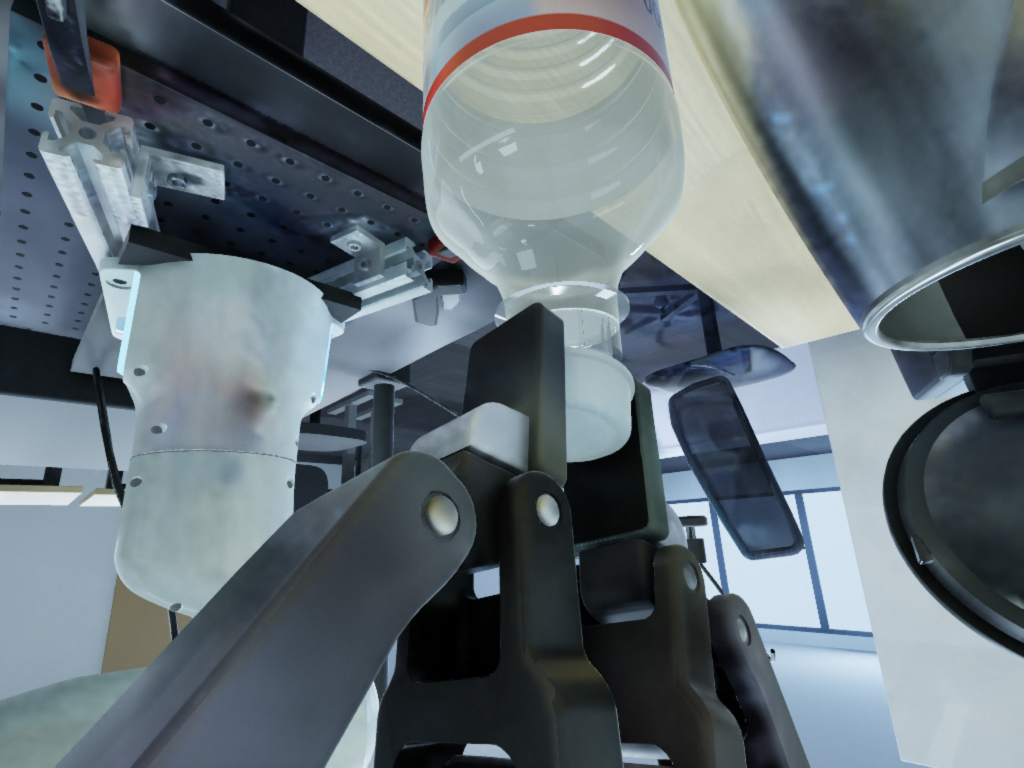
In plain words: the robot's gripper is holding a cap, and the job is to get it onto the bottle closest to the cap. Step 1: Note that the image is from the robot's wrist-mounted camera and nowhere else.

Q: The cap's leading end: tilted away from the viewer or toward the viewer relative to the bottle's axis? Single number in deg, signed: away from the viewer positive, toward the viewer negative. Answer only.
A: 19

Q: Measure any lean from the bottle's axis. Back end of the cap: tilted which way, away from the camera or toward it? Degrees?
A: Toward the camera, 19°

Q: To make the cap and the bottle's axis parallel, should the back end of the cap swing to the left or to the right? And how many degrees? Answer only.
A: Right, 5 degrees

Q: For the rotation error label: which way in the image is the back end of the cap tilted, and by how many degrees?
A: Left, 5°
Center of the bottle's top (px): (565, 363)
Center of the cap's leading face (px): (567, 387)
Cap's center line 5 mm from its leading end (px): (566, 406)
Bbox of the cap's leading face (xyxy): [501, 346, 634, 420]
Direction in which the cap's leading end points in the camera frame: [0.08, -0.82, 0.56]
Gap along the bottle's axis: 5 mm
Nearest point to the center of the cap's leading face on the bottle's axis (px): (566, 386)
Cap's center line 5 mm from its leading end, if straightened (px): (568, 409)
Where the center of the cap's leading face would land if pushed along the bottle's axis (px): (565, 364)
